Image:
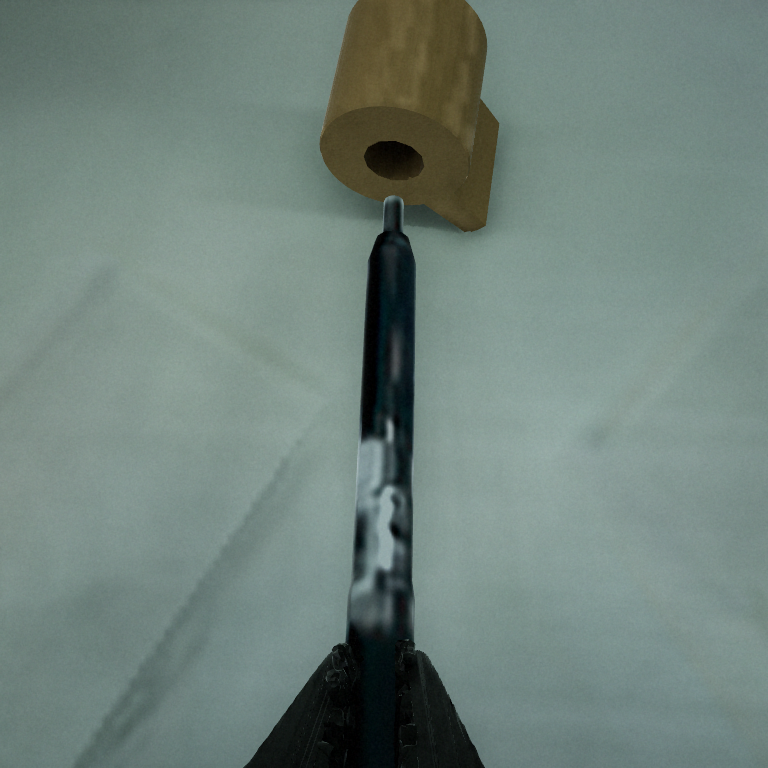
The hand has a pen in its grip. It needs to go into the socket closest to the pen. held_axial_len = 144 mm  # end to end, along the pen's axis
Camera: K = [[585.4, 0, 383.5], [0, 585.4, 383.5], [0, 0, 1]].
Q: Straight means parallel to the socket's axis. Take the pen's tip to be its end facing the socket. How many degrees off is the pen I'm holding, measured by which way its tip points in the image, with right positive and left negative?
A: -6.6°
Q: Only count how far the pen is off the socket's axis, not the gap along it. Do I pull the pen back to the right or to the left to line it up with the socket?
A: left
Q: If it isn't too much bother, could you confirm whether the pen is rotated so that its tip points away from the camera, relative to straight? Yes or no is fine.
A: Yes
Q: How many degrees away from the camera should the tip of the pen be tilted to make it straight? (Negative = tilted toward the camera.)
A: -10.4°
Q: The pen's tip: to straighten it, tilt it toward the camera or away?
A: Toward, by 10.4°.
